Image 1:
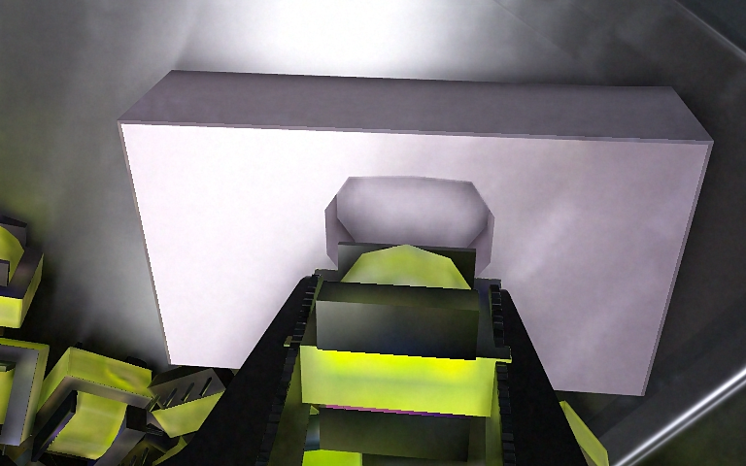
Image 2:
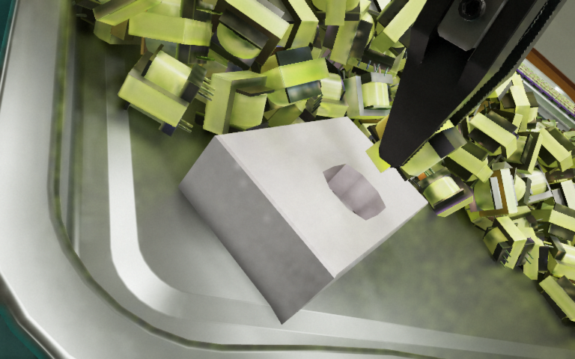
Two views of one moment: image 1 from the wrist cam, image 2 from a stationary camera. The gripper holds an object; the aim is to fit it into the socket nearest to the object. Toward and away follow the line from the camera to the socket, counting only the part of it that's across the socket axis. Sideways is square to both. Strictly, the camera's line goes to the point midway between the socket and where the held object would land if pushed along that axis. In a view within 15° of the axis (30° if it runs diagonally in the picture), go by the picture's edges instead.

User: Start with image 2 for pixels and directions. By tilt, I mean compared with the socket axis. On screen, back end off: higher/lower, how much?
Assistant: Lower, 8.1°
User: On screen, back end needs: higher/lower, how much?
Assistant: Higher, 8.1°
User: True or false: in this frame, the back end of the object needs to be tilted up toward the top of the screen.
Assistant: True
